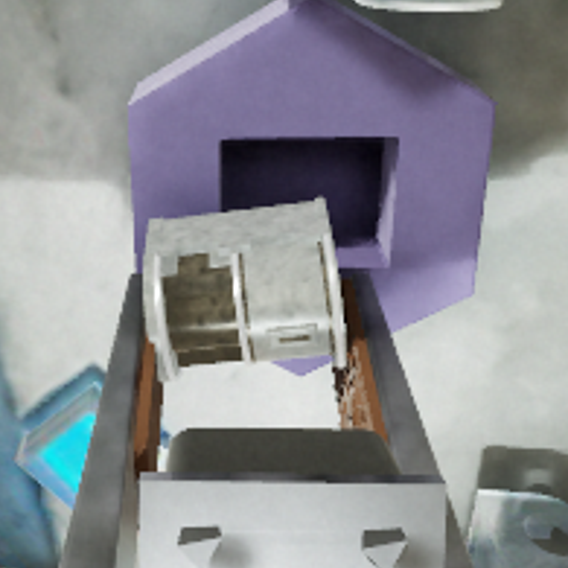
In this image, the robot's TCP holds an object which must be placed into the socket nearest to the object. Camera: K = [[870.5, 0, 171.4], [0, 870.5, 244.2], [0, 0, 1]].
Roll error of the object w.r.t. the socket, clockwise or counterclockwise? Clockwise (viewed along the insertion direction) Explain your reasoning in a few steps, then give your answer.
Across its leading end, its midline runs from x=160, y=273 to x=328, y=254
Matched to the socket, that would run from x=159, y=264 to x=328, y=263
So it's rolled about 8° counterclockwise
=> counterclockwise

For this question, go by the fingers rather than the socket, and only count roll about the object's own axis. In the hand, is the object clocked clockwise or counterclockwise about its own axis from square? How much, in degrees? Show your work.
Across its leading end, its midline runs from x=160, y=273 to x=328, y=254
Square in the fingers, that would run from x=159, y=263 to x=328, y=263
So it's rolled about 8° counterclockwise
=> counterclockwise, 8°

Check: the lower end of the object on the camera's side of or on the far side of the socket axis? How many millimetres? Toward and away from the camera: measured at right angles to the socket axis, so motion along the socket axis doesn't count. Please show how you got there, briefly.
Leading end at x=243, y=263, socket at x=306, y=204
Gap along the axis ≈ 5.9 mm
Pushed straight in, it lands at x=243, y=253
Its miss has a component of 41.3 px away from the camera
Scale that way ≈ 4.22 px/mm
Offset = 41.3 / 4.22 = 9.8 mm
=> far side, 9.8 mm

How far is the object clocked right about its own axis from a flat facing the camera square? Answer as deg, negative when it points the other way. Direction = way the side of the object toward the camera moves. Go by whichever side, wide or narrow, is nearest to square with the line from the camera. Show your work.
Across its leading end, its midline runs from x=160, y=273 to x=328, y=254
Square to the camera, that would run from x=159, y=267 to x=328, y=260
So it's rolled about 5° left
=> -5

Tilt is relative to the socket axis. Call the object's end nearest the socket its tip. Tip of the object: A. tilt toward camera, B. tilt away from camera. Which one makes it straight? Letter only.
B

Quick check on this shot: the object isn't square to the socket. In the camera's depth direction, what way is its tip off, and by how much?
Toward the camera, 9°
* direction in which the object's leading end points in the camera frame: [0.05, -0.53, 0.85]
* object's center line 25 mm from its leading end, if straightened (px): x=244, y=317
